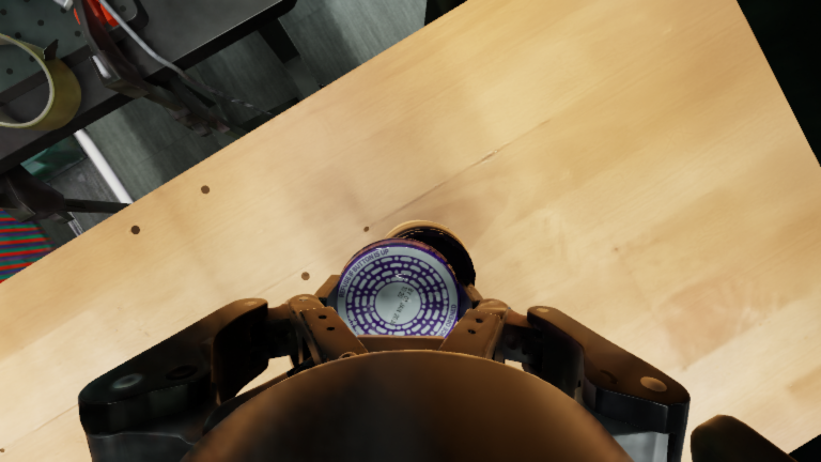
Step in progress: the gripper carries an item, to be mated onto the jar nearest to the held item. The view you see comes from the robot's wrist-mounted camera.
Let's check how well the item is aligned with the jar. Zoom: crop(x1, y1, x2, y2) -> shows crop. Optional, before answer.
crop(290, 210, 540, 460)
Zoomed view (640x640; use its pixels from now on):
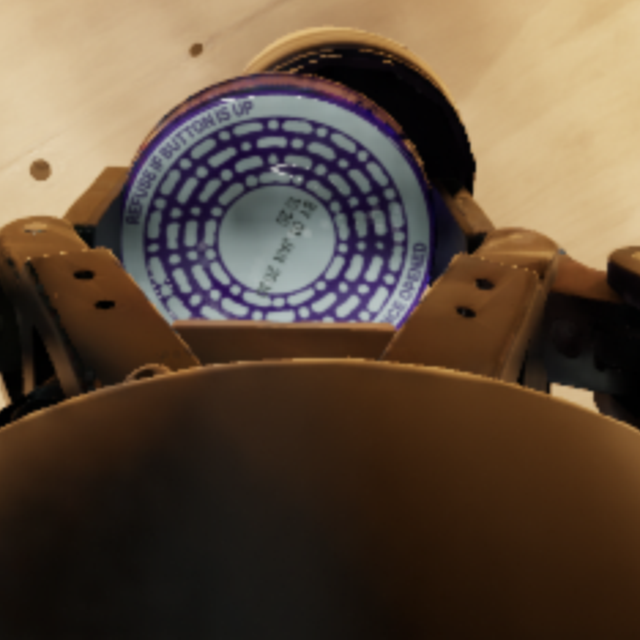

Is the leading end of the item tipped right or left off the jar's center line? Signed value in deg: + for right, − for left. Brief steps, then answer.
Leading end at (277, 223)
10 mm back along its center line: (276, 244)
If it were straight, that would be at (276, 236)
The difference has a component of 0.5 px right
At about 4.97 px/mm, that's 0.5 / 4.97 = 0.1 mm
Its back end leans asin(0.1 / 10) = 1° that way, so its leading end points left
=> -1

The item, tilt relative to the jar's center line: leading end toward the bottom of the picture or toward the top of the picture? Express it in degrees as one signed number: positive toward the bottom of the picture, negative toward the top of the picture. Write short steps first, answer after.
Leading end at (277, 223)
10 mm back along its center line: (276, 244)
If it were straight, that would be at (276, 236)
The difference has a component of 8.3 px toward the bottom of the picture
At about 4.92 px/mm, that's 8.3 / 4.92 = 1.7 mm
Its back end leans asin(1.7 / 10) = 10° that way, so its leading end points toward the top of the picture
=> -10

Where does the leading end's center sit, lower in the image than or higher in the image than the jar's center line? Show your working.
Leading end at (277, 223), jar at (348, 184)
Gap along the axis ≈ 11.3 mm
Pushed straight on, it lands at (278, 210)
Its miss has a component of 24.9 px toward the bottom of the picture
Scale that way ≈ 4.32 px/mm
Offset = 24.9 / 4.32 = 5.8 mm
=> Lower

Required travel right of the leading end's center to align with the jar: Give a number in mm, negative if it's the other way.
16.2

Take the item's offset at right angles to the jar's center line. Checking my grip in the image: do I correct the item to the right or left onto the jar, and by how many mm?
Right, 16.2 mm

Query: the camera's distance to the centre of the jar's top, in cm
17.4 cm

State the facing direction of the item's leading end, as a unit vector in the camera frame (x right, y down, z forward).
[-0.04, -0.21, 0.98]

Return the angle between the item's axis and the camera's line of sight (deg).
25°

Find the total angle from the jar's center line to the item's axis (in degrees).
10°
